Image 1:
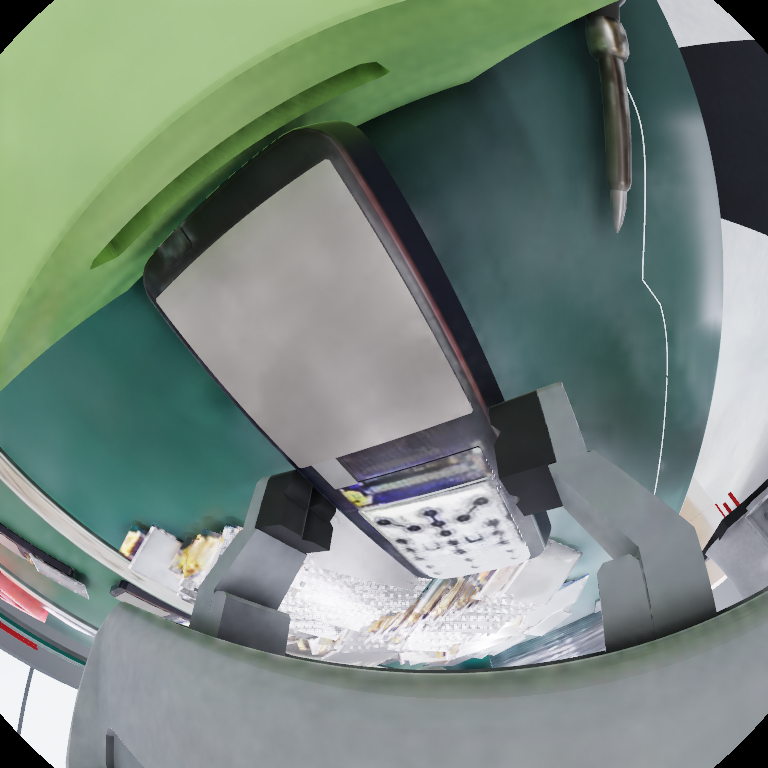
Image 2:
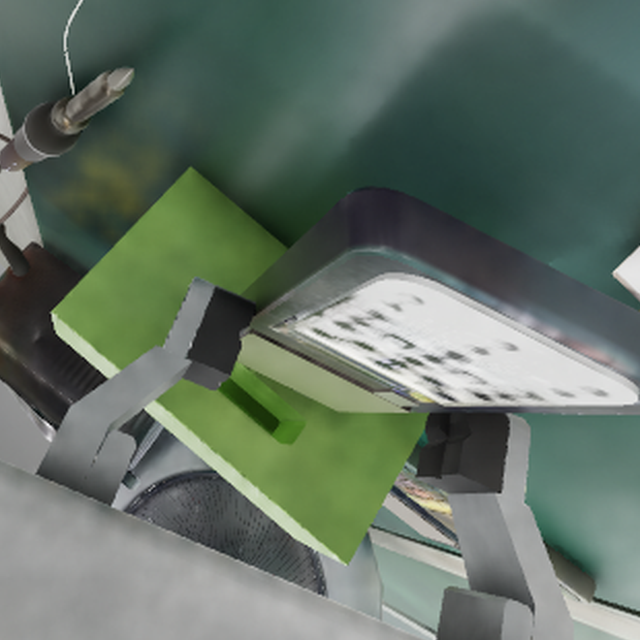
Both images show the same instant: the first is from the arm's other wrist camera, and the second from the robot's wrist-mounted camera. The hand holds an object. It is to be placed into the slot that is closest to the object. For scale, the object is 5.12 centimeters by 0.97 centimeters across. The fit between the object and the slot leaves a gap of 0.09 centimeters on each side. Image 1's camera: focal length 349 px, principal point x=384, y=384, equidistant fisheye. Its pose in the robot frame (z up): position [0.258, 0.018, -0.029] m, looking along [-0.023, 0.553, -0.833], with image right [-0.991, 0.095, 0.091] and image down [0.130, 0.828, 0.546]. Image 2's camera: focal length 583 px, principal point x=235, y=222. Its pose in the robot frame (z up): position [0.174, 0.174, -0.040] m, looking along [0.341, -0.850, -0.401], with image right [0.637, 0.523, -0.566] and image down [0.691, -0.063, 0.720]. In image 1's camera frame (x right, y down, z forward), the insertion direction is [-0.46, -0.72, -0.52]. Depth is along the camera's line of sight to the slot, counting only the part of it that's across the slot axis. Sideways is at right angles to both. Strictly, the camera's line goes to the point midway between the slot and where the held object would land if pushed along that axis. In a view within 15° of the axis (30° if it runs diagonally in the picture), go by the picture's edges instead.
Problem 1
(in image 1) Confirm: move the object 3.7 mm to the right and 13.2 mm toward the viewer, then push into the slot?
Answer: No. Tilt the object's back end 4° away from the viewer, pivoting on its leading end. Turn it 14° clockwise, as seen from its back end. Then make that move, and guide it straight in.
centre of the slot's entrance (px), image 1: x=222, y=154
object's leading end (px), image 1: x=217, y=192
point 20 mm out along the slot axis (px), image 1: x=295, y=267
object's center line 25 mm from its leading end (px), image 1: x=295, y=304
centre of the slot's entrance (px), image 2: x=236, y=382
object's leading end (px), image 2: x=275, y=366
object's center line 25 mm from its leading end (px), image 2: x=296, y=361
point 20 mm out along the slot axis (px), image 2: x=253, y=378
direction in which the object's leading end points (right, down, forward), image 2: [-0.18, 0.30, 0.94]
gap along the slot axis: 2.2 mm
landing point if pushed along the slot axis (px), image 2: x=273, y=367
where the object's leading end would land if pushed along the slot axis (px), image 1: x=211, y=183

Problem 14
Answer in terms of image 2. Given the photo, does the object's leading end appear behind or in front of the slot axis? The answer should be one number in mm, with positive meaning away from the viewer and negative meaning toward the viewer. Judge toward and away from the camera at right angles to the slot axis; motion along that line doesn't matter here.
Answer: 13.6

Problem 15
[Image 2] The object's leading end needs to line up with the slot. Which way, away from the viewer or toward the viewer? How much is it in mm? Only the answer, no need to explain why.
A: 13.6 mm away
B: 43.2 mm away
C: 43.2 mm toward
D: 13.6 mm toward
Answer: D
